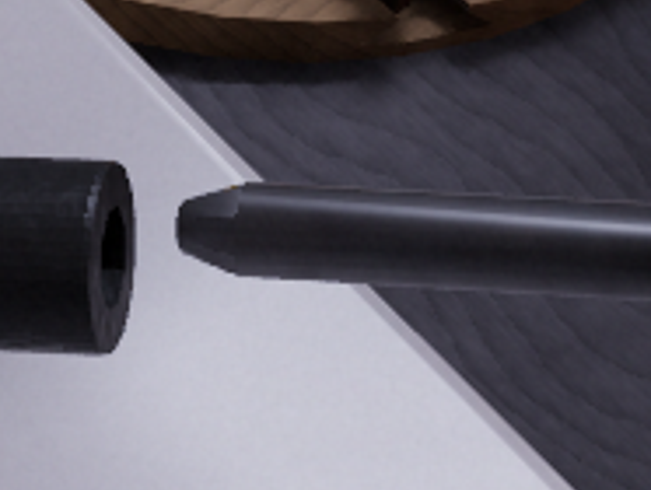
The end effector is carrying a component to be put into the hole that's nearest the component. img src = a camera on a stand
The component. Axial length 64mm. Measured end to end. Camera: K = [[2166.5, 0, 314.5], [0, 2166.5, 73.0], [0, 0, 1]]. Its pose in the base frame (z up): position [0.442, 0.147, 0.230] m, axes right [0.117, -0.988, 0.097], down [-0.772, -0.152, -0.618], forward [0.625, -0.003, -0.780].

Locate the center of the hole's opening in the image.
(113, 258)
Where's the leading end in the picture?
(180, 225)
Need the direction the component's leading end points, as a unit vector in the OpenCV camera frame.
[-0.99, -0.04, 0.16]
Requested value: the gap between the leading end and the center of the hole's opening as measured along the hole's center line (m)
0.0065
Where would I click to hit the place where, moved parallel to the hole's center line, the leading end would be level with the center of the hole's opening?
(99, 222)
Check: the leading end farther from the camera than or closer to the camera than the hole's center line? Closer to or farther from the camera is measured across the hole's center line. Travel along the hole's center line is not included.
Closer
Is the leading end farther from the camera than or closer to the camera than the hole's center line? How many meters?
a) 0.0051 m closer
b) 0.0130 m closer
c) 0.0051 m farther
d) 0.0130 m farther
a
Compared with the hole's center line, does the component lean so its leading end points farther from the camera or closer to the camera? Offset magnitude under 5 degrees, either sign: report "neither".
neither
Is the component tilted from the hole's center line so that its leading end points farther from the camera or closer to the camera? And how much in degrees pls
0 degrees
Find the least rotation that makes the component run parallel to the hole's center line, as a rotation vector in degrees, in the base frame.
[0, 0, 1]
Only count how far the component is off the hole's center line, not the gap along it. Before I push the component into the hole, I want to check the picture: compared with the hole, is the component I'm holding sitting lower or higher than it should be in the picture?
higher
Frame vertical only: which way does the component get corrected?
Toward the bottom
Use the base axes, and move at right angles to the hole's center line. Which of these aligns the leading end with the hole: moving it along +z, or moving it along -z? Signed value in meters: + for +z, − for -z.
-0.0056
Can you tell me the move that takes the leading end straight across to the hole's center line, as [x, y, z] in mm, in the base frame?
[0.6, -1.1, -5.6]
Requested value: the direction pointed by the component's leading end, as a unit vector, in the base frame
[0.02, 0.98, -0.19]
